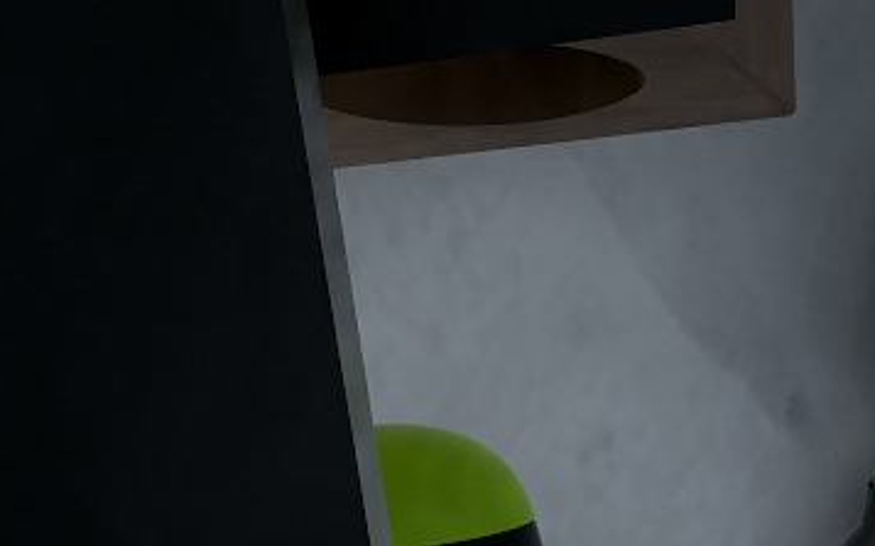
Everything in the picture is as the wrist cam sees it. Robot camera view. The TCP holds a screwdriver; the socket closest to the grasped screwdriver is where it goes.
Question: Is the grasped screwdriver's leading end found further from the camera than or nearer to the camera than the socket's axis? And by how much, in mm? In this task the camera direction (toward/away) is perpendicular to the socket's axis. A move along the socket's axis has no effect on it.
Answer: further, 4.0 mm

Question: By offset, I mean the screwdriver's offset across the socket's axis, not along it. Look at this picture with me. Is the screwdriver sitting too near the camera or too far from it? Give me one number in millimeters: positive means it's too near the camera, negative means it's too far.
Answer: -4.0 mm

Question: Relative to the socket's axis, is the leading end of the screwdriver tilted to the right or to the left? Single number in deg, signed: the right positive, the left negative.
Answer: -5

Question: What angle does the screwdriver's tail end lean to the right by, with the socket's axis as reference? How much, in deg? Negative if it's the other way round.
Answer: 5

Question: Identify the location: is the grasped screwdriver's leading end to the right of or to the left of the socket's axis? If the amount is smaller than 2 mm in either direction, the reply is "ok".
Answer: left

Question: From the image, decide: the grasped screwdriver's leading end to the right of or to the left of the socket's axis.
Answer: left

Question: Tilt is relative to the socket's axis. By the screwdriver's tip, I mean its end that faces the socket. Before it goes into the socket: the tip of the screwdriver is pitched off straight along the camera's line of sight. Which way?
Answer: Toward the lens

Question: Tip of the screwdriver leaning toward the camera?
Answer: Yes
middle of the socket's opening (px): [474, 87]
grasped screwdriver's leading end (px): [378, 423]
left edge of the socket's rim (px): [304, 90]
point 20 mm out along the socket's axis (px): [479, 317]
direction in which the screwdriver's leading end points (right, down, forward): [-0.11, -0.99, -0.08]
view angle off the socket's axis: 76°
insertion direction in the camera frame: [-0.02, -1.00, 0.07]
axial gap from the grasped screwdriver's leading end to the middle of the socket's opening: 28.7 mm
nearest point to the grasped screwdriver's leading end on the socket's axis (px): [481, 418]
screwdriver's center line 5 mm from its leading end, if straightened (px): [379, 481]
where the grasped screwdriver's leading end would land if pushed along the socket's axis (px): [372, 100]
